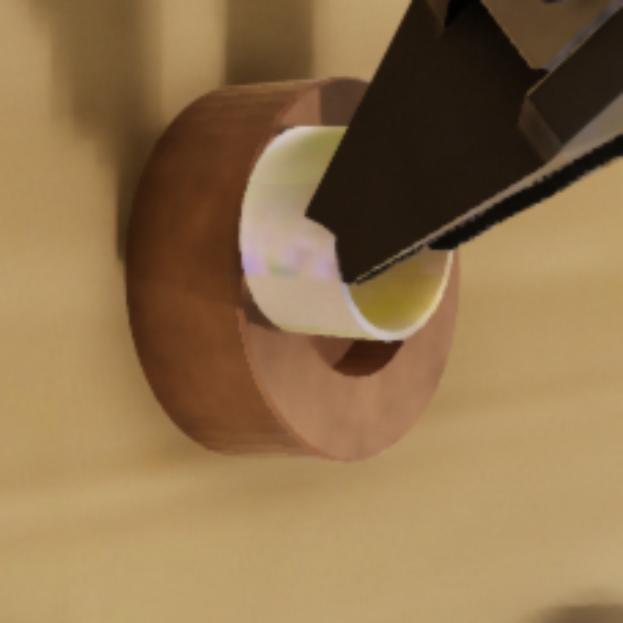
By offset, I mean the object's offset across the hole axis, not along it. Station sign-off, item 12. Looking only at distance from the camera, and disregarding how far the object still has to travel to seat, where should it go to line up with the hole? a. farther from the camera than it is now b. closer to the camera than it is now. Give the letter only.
a
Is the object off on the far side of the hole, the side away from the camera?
No
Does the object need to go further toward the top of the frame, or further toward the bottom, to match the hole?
Further toward the bottom
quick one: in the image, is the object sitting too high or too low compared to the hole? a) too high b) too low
a
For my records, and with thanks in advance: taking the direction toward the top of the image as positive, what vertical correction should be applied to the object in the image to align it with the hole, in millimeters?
-4 mm
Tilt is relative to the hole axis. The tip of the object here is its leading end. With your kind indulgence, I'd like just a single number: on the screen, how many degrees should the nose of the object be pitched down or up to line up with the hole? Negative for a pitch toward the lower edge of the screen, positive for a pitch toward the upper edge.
-3.8°
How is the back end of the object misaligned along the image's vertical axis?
Tilted down
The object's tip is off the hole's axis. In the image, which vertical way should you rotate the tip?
Down
